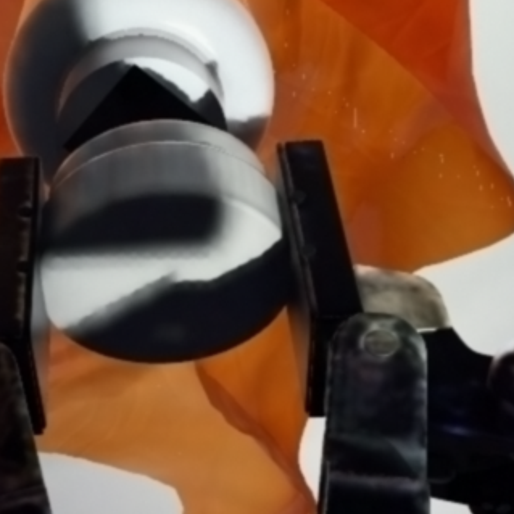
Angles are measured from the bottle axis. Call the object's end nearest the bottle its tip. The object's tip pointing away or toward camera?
toward
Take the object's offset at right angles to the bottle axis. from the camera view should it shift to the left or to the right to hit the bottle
to the left
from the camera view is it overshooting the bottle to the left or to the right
to the right
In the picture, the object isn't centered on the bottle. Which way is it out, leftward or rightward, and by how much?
Rightward, 2.4 mm
